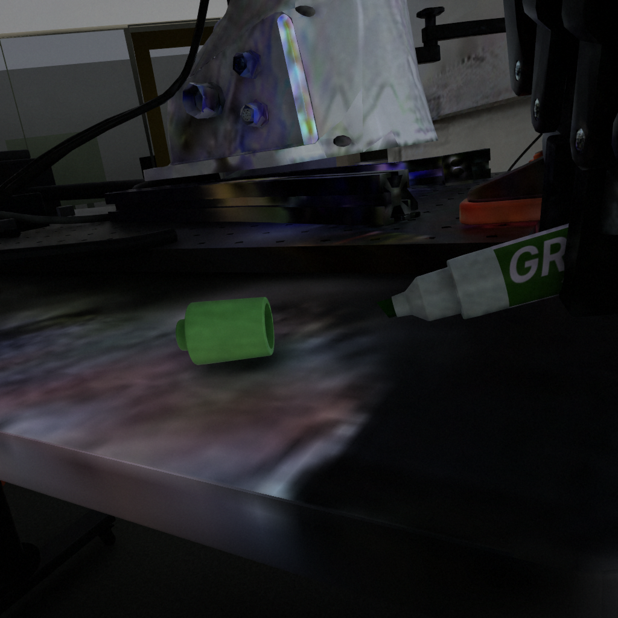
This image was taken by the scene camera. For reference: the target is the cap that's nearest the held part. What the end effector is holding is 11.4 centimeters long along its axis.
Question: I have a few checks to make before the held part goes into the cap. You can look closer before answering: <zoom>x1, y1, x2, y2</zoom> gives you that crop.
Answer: <zoom>210, 120, 560, 470</zoom>
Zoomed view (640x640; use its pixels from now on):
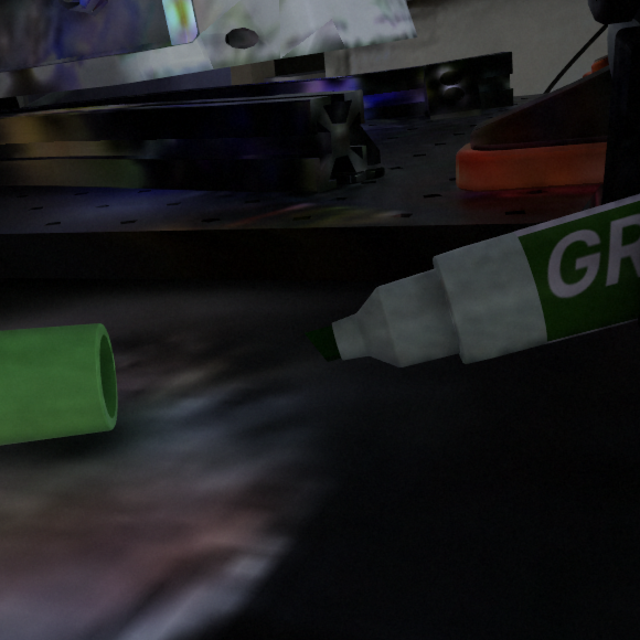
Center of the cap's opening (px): (108, 376)
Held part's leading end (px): (308, 345)
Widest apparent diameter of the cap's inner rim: 84 px
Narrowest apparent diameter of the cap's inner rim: 14 px
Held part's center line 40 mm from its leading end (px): (573, 271)
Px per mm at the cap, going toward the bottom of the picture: 6.3
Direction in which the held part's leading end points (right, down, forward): [-0.94, 0.27, 0.22]
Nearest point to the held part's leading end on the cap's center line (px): (309, 355)
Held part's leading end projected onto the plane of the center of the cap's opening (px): (105, 367)
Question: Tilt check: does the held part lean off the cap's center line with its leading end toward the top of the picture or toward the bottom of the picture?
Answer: Down
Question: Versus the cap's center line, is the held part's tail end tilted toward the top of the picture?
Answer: Yes
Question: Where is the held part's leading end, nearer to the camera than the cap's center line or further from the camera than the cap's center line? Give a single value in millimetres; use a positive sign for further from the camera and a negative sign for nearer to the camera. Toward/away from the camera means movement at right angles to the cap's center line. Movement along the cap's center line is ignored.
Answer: -2
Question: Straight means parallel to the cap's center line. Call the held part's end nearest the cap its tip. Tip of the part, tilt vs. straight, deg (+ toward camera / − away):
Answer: -8°
